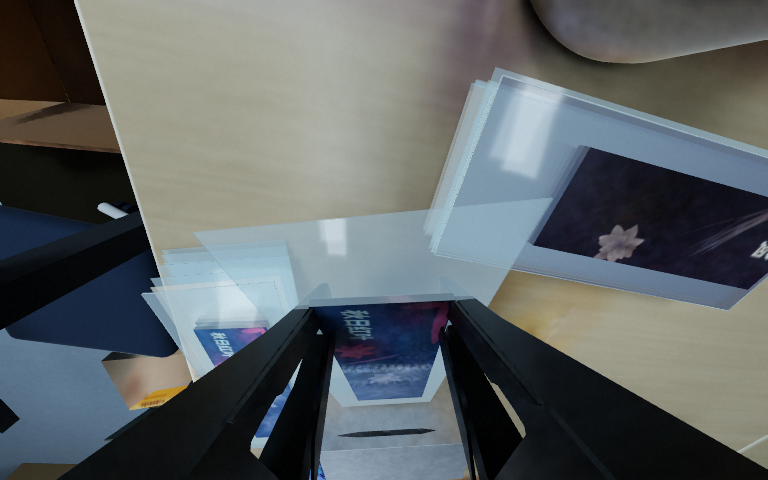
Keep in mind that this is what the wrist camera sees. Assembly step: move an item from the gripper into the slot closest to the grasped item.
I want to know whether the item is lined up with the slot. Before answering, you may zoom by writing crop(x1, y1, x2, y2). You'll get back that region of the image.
crop(190, 60, 610, 480)
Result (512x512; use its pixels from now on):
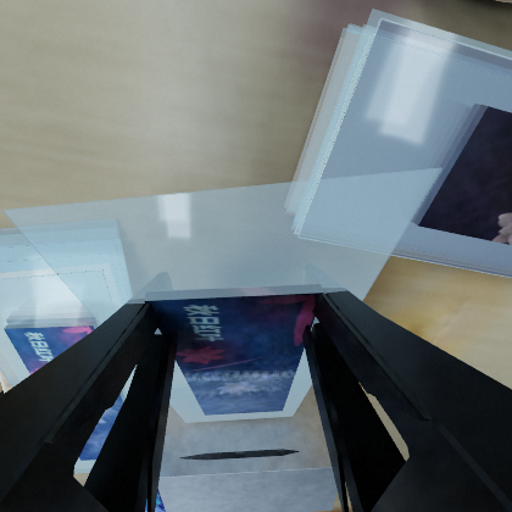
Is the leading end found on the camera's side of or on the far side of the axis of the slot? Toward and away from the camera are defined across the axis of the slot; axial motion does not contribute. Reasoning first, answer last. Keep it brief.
Leading end at x=239, y=419, slot at x=239, y=454
Gap along the axis ≈ 1.5 mm
Pushed straight in, it lands at x=239, y=420
Its miss has a component of 33.9 px away from the camera
Scale that way ≈ 1.73 px/mm
Offset = 33.9 / 1.73 = 19.6 mm
Answer: far side
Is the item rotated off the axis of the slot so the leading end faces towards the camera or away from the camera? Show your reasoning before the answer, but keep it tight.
Leading end at x=239, y=419
50 mm back along its center line: x=238, y=401
If it were straight, that would be at x=237, y=373
The difference has a component of 25.8 px towards the camera
At about 1.68 px/mm, that's 25.8 / 1.68 = 15.4 mm
Its rear end leans asin(15.4 / 50) = 18° that way, so its leading end points away from the camera
Answer: away
